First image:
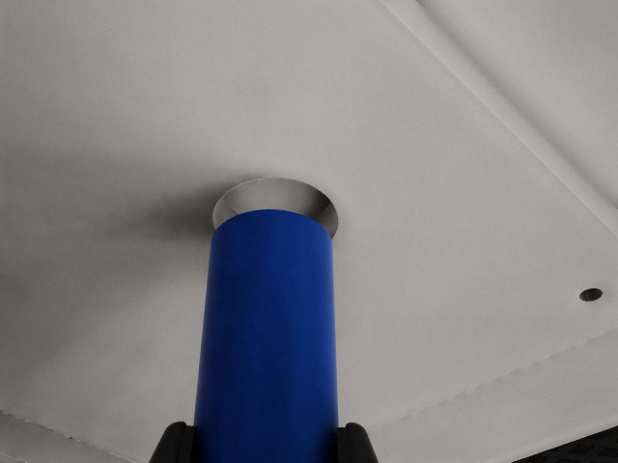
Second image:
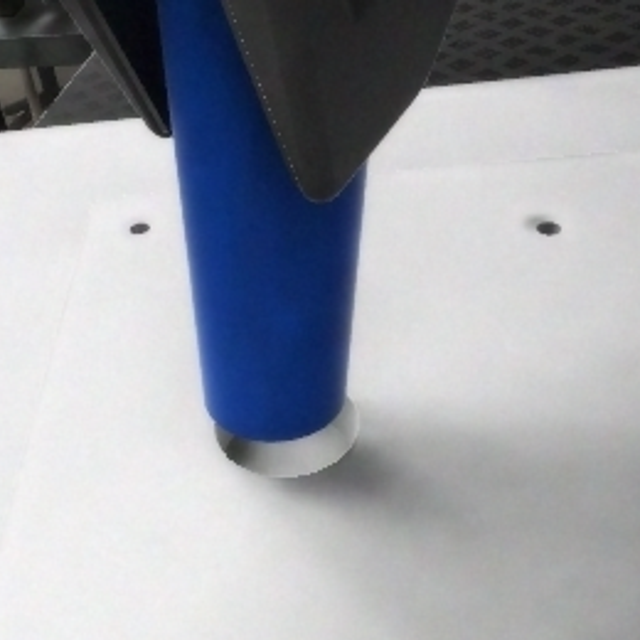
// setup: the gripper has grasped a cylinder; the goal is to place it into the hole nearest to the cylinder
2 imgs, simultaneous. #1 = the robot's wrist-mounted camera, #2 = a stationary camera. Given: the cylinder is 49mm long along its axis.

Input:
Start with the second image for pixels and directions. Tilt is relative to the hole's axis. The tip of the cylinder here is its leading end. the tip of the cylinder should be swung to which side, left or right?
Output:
right
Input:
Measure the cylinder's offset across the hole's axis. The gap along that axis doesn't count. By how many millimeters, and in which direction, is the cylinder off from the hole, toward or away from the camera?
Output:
1.5 mm toward the camera
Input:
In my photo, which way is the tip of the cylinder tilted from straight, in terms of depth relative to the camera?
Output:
Toward the camera
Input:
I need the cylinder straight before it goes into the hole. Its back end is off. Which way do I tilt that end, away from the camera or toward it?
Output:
Toward the camera.
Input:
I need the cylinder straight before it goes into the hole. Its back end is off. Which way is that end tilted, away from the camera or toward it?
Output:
Away from the camera.
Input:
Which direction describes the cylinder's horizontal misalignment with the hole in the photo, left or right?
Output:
Left
